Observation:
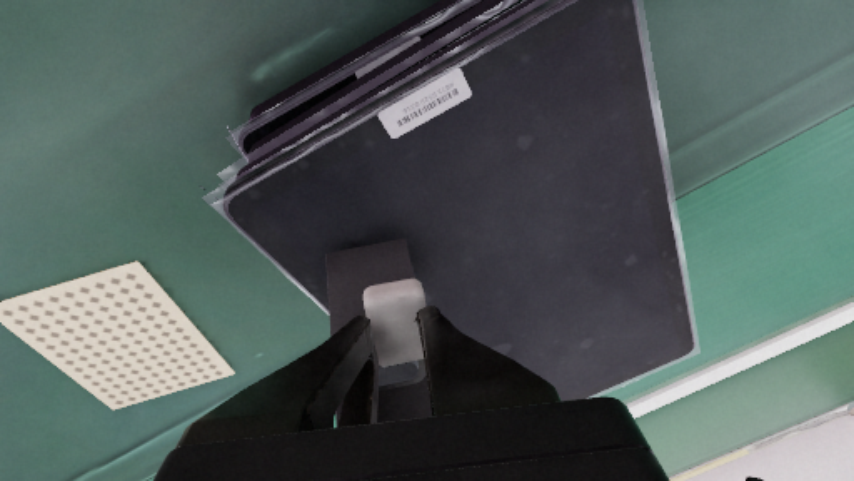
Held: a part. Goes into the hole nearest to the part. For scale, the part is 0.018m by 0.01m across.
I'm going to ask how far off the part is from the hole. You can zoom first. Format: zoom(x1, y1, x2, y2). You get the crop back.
zoom(330, 240, 500, 410)
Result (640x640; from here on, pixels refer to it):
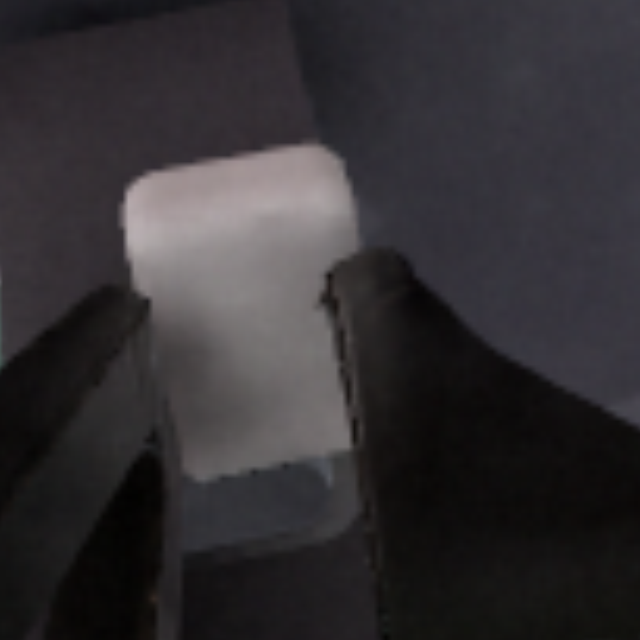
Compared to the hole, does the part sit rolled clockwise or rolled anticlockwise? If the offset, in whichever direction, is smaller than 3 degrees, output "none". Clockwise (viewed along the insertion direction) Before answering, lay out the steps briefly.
Across its leading end, its midline runs from x=176, y=461 to x=375, y=420
Matched to the hole, that would run from x=176, y=460 to x=375, y=421
So it's rolled about 1° anticlockwise
Final answer: none
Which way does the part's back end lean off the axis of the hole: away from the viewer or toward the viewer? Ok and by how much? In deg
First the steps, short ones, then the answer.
If it were straight, the part would be seen about 33° from end-on
It's seen about 52° from end-on
Its back end leans 52 - 33 = 19° away from the viewer, so its leading end points toward the viewer
Final answer: away, 19 degrees
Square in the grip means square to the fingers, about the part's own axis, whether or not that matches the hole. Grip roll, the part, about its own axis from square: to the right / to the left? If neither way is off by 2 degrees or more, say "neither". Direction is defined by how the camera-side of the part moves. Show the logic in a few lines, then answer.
Across its leading end, its midline runs from x=176, y=461 to x=375, y=420
Square in the fingers, that would run from x=175, y=453 to x=376, y=429
So it's rolled about 7° to the right
Final answer: right
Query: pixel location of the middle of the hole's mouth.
x=200, y=475
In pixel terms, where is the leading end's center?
x=276, y=441
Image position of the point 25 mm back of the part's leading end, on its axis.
x=234, y=185
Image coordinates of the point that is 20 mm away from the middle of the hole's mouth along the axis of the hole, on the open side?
x=163, y=334
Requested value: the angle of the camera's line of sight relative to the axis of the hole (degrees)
33 degrees
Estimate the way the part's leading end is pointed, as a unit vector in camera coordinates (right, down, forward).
[0.11, 0.90, 0.43]
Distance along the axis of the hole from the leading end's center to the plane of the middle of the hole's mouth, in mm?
2.3 mm
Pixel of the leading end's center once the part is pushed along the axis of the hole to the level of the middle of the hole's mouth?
x=279, y=455
